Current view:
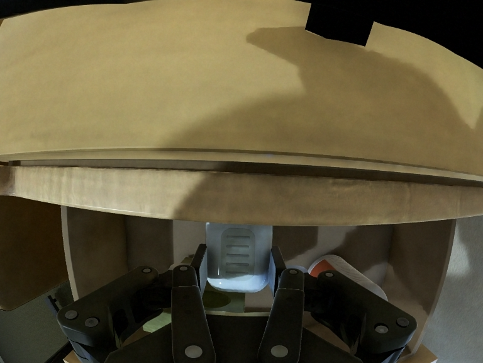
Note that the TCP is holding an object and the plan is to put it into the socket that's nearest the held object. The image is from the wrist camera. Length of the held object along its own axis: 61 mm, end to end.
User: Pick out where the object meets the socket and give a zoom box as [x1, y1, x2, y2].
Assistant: [110, 103, 370, 363]
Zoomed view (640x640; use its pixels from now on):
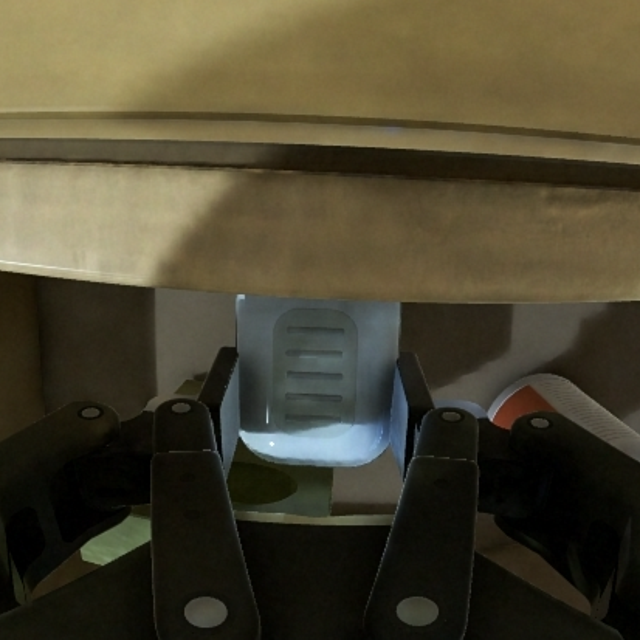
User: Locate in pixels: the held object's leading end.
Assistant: x=314, y=463
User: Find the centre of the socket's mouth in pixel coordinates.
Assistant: x=214, y=478
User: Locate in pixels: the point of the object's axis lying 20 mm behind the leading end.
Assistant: x=315, y=401
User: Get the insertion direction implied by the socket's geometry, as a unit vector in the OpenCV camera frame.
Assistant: [-0.05, 1.00, -0.01]
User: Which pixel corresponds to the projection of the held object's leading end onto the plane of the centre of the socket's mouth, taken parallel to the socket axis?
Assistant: x=313, y=474
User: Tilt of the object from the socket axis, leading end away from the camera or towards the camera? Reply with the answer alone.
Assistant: towards
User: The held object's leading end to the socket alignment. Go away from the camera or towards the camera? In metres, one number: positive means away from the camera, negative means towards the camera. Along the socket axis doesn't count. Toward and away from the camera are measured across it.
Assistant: -0.0042
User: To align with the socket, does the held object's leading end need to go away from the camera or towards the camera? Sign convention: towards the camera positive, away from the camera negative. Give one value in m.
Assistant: +0.0042
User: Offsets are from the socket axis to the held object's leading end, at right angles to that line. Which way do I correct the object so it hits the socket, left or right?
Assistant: left
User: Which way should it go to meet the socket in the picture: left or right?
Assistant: Left
